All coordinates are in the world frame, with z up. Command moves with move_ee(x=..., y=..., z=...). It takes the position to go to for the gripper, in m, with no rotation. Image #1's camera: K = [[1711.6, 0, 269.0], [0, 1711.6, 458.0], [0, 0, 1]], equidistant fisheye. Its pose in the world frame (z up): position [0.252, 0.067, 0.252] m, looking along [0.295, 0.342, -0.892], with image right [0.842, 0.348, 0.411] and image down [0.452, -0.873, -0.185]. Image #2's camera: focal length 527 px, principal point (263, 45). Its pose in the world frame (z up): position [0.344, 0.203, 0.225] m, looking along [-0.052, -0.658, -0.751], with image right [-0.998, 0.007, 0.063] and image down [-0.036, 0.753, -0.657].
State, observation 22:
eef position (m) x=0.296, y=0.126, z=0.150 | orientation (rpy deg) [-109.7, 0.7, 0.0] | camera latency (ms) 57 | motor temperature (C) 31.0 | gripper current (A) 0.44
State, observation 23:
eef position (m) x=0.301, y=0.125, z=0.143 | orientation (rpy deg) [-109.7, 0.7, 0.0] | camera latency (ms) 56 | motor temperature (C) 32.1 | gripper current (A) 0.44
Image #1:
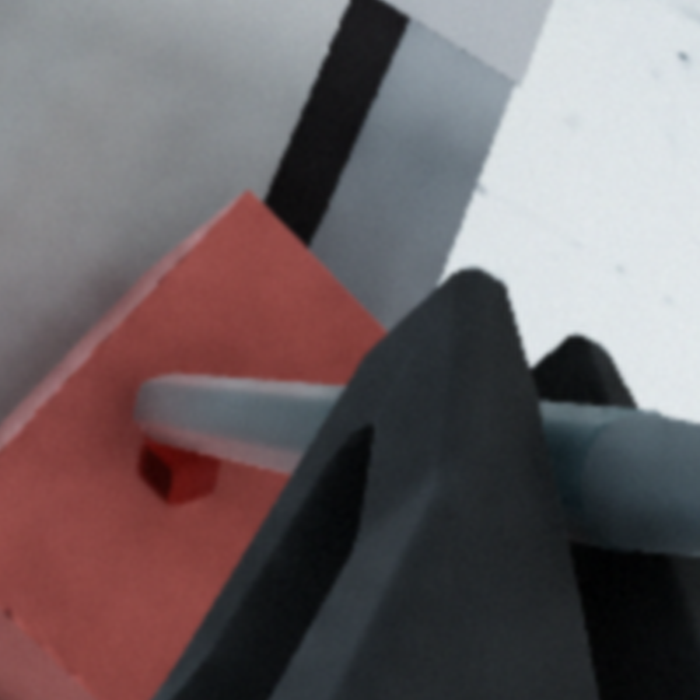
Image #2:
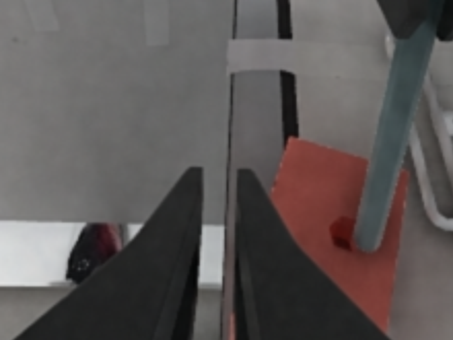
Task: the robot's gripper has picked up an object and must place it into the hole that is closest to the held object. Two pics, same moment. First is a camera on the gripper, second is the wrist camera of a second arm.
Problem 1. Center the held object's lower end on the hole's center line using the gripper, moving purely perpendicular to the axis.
move_ee(x=0.306, y=0.121, z=0.143)
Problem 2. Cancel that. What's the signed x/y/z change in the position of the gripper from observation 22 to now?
x=0.005, y=-0.001, z=-0.007
